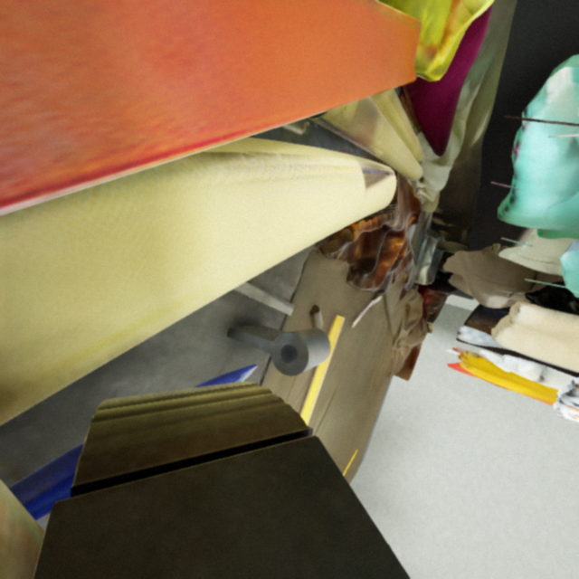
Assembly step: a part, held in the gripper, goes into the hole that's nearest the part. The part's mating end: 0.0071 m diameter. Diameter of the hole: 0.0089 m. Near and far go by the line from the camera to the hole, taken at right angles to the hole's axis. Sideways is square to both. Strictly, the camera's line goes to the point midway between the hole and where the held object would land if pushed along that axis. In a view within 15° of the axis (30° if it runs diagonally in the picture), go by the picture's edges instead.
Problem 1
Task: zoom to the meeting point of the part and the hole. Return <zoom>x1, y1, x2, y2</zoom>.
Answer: <zoom>200, 280, 330, 410</zoom>
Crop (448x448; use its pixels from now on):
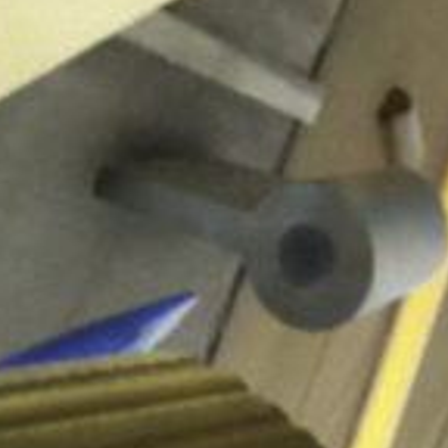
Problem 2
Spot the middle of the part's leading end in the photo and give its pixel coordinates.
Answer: (193, 296)
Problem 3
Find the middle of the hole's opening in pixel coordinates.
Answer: (306, 256)
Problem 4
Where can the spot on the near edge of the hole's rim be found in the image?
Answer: (334, 246)
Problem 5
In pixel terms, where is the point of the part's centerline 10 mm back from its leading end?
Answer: (132, 332)
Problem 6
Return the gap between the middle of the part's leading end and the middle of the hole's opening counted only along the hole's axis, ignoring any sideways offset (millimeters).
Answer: 27.3
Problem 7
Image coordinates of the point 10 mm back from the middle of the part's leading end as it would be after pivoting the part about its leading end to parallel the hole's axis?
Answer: (138, 315)
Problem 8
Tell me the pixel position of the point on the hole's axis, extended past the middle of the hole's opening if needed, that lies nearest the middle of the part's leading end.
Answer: (193, 293)
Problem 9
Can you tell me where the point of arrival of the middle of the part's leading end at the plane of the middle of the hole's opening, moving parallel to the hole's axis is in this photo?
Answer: (305, 258)
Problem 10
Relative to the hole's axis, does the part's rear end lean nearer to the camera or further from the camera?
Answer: Further
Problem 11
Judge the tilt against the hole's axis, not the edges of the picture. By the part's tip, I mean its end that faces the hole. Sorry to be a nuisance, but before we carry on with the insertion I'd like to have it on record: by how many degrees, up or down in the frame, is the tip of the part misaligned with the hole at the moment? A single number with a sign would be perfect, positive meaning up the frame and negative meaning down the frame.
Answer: +8.3°
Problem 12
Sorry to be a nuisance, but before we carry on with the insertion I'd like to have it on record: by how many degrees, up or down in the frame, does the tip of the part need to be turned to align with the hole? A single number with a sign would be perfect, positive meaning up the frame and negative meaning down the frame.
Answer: -8.3°
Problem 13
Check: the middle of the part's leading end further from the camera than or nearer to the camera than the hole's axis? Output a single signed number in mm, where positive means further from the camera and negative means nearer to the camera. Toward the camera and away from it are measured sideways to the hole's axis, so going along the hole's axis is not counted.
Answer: 0.2
